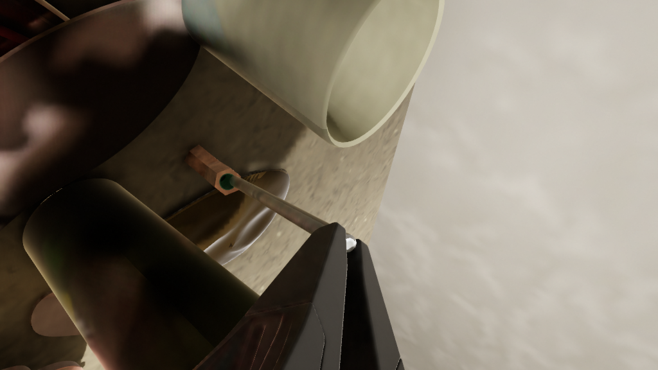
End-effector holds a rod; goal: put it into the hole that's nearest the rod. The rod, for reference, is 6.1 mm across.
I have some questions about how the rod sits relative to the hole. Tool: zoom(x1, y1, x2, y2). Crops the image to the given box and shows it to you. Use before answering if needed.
zoom(180, 140, 280, 240)
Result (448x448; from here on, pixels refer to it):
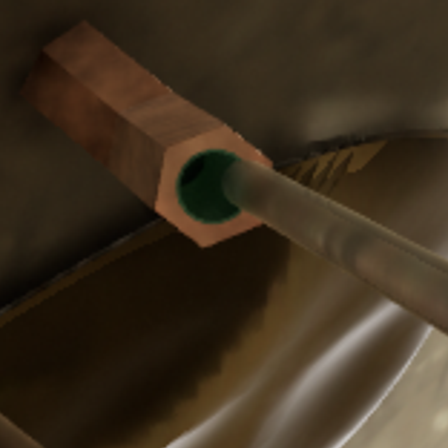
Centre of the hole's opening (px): (214, 186)
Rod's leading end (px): (243, 182)
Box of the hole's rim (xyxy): [179, 152, 248, 220]
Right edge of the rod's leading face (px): (267, 180)
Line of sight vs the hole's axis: 16.0°
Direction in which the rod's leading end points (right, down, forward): [-0.44, -0.15, 0.89]
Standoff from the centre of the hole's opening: 0.0 cm
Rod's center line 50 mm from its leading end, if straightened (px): (356, 259)
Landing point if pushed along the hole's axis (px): (243, 181)

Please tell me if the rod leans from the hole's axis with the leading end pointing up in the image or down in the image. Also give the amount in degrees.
Down, 1.4°

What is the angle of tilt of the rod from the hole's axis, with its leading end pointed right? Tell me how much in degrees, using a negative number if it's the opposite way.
-0.7

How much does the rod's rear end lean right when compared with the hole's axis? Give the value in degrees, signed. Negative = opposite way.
0.7
